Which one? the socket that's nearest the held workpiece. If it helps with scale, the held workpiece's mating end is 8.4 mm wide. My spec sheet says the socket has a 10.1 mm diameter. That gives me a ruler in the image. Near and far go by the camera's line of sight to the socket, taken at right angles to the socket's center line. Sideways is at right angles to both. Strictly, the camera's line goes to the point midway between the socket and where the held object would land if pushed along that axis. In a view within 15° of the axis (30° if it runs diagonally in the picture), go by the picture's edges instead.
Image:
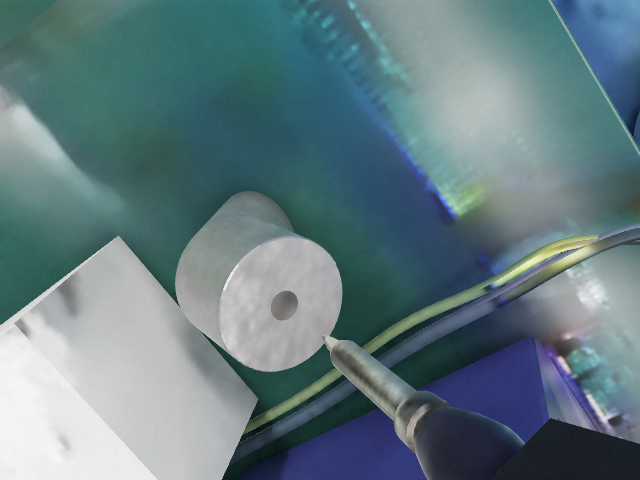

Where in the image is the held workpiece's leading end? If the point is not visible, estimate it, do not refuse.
[322, 335]
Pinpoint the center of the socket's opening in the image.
[284, 305]
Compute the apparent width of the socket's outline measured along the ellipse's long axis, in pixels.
31 px
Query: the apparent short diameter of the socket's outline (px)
25 px
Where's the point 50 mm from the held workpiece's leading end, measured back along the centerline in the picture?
[400, 401]
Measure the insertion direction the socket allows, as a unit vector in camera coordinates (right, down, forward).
[-0.53, -0.22, 0.82]
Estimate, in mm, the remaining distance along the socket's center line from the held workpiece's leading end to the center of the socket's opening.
26 mm
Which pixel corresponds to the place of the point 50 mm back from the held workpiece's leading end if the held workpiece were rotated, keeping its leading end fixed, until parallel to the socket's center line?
[434, 404]
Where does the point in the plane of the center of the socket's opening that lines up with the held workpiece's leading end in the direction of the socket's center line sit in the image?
[280, 310]
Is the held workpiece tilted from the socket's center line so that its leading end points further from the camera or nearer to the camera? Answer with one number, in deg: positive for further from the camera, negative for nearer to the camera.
11
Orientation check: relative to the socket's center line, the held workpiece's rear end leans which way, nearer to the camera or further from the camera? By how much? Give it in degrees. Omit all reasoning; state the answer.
Nearer, 11°
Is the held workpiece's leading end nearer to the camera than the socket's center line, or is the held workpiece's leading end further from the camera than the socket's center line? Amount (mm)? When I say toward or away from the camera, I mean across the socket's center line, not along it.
Nearer, 1 mm
